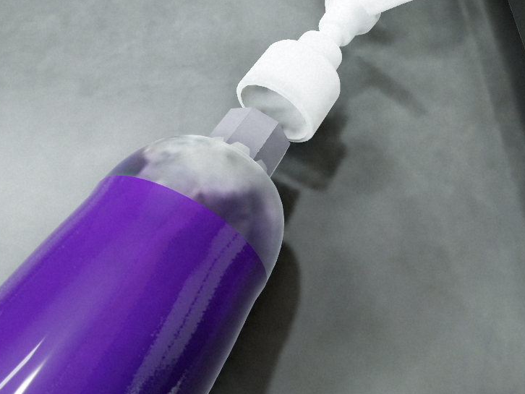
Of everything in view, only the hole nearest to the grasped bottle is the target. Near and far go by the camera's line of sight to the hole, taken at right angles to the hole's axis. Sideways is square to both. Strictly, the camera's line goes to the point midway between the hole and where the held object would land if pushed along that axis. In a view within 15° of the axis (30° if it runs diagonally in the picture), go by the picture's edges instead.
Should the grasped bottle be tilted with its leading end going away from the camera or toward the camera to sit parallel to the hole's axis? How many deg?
Toward, 11°
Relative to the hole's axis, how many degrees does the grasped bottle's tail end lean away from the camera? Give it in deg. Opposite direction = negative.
-11
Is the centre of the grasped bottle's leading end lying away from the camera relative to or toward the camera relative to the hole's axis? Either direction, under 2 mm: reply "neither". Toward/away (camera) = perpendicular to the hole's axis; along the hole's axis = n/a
Away
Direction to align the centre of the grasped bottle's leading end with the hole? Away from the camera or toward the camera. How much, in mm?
Toward, 5.8 mm
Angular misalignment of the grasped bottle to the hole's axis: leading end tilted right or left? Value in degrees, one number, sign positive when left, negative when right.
+1
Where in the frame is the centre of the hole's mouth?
(274, 113)
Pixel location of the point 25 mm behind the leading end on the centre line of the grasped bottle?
(213, 195)
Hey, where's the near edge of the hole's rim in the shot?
(285, 97)
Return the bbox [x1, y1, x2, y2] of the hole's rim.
[240, 84, 307, 138]
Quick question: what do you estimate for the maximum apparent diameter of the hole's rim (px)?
79 px
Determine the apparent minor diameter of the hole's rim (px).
36 px
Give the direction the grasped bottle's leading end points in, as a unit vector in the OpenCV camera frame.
[0.35, -0.67, 0.66]
